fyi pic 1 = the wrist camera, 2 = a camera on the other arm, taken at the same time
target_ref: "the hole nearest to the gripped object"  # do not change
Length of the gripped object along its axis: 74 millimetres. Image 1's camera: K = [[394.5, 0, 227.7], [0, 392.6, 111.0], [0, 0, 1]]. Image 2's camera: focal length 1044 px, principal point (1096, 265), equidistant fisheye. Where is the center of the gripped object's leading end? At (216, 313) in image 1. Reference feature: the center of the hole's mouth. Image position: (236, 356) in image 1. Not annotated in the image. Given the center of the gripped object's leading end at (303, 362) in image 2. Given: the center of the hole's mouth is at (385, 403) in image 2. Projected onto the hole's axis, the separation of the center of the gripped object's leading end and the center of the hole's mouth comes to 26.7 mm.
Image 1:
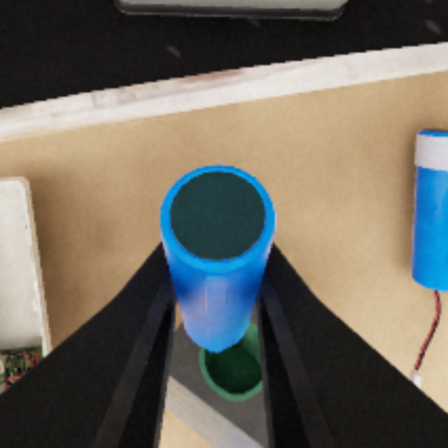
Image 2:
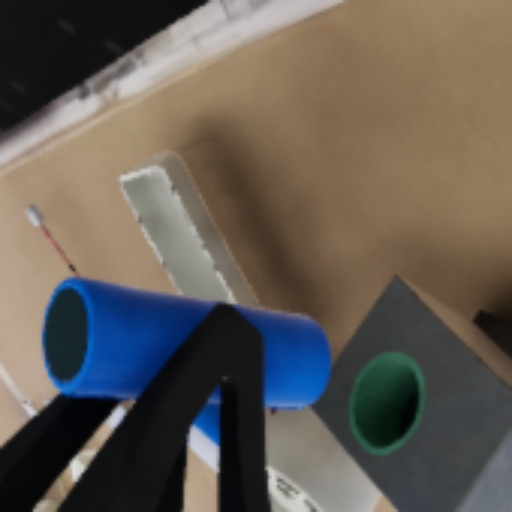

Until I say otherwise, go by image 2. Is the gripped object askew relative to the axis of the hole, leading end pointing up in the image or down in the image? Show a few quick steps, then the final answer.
Leading end at (303, 362)
50 mm back along its center line: (152, 346)
If it were straight, that would be at (161, 290)
The difference has a component of 53.5 px down in the image
At about 4.77 px/mm, that's 53.5 / 4.77 = 11.2 mm
Its rear end leans asin(11.2 / 50) = 13° that way, so its leading end points up in the image
Answer: Up
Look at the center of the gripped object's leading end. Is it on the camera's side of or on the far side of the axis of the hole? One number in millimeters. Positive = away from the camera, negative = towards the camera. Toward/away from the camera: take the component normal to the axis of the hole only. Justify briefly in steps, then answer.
Image 2: leading end at (303, 362), hole at (385, 403)
Image 1: leading end at (216, 313), hole at (236, 356)
Let g be the gap along the axis, d the offset away from image 2's camera, and s the offset downward in image 2
s ≈ -0.5 mm
In image 2 it looks 23.7 mm out along the axis: 0.66 g + 0.75 d = 23.7
In image 1 it looks -7.8 mm across the axis (right is positive): -0.99 d - 0.12 s = -7.8
Solving: g = 26.9 mm, d = 7.9 mm
Answer: +7.9
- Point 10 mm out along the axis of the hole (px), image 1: (237, 344)
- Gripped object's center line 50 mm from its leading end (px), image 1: (217, 259)
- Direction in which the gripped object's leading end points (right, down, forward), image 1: [-0.03, 0.64, 0.76]
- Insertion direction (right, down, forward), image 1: [-0.03, 0.80, 0.59]
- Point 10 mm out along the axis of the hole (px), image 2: (362, 392)
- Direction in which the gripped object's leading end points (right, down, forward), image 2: [0.02, 0.14, 0.99]
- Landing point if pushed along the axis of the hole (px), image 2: (366, 392)
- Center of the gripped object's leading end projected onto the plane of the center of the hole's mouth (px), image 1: (215, 349)
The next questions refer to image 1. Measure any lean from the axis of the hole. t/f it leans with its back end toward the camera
true
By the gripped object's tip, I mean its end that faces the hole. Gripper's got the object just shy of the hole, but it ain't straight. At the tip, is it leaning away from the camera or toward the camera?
Away
